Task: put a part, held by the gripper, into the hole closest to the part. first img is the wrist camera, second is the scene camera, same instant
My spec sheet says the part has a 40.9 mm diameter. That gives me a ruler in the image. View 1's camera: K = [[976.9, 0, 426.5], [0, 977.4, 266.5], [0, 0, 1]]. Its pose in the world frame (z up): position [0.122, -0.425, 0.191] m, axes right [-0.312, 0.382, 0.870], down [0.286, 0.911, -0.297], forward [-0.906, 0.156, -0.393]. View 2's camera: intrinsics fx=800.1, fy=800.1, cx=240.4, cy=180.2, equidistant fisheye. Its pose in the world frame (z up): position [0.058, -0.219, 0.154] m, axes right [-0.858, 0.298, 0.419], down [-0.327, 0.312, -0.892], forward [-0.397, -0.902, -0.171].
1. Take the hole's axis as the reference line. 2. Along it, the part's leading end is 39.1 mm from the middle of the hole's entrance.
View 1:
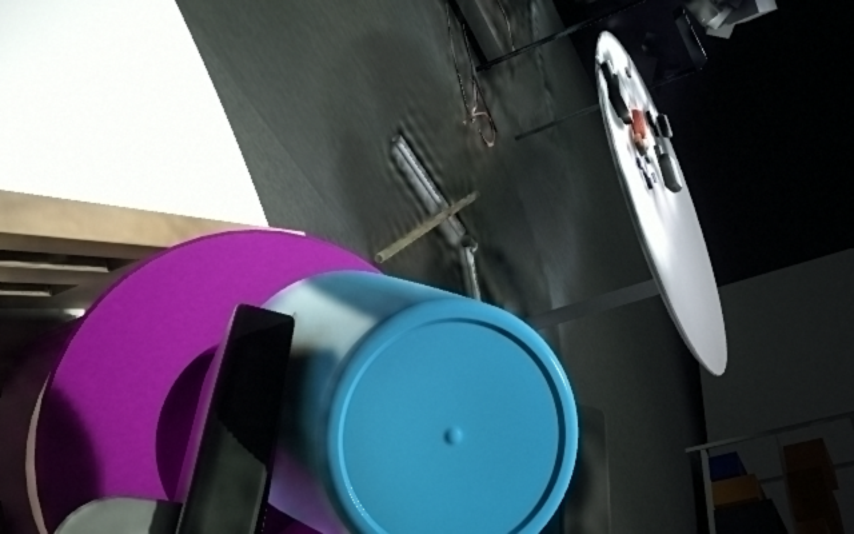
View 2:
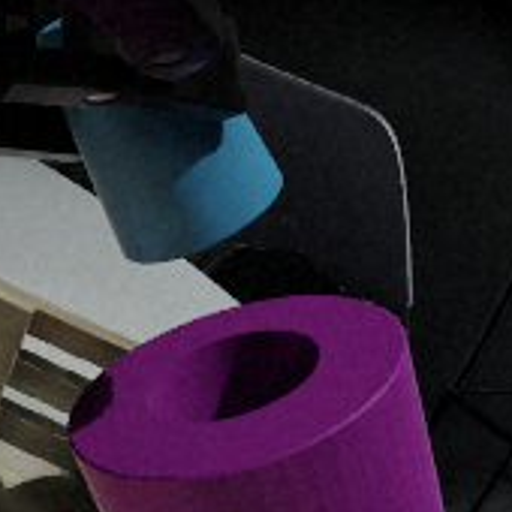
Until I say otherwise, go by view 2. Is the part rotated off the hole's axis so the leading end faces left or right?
right
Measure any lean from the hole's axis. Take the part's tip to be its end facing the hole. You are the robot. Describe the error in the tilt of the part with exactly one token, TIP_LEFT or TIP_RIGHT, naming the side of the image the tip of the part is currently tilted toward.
TIP_RIGHT
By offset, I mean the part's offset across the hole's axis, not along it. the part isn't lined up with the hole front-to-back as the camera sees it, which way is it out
back, away from the camera
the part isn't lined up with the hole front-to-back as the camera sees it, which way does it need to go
forward, toward the camera
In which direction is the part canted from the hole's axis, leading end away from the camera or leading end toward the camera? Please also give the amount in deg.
away, 6 degrees
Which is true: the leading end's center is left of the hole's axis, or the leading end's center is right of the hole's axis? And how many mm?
right, 4.6 mm
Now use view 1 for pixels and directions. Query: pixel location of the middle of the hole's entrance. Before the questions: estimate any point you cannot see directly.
x=270, y=441
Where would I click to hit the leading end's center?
x=349, y=397
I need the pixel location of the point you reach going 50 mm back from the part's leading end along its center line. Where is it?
x=445, y=432
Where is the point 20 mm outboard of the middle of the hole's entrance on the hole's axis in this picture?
x=298, y=436
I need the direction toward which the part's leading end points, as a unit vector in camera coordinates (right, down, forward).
[-0.29, 0.05, 0.96]
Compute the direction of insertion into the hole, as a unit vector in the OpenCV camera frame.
[-0.40, 0.20, 0.90]
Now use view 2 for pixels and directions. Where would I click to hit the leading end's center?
x=201, y=213
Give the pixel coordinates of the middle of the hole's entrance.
x=232, y=372
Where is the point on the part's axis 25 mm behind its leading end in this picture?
x=154, y=119
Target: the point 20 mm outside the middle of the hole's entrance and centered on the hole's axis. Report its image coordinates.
x=208, y=299
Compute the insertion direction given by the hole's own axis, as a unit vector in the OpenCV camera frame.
[0.28, 0.93, 0.22]
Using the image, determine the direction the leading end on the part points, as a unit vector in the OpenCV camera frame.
[0.41, 0.85, 0.34]
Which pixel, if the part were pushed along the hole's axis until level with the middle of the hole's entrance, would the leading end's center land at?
x=247, y=360
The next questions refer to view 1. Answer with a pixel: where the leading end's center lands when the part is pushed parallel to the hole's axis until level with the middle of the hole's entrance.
x=284, y=413
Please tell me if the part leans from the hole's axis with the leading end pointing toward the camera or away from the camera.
away
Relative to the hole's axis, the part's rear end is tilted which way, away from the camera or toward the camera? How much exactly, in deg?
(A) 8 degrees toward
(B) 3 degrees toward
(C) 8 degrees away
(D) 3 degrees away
A
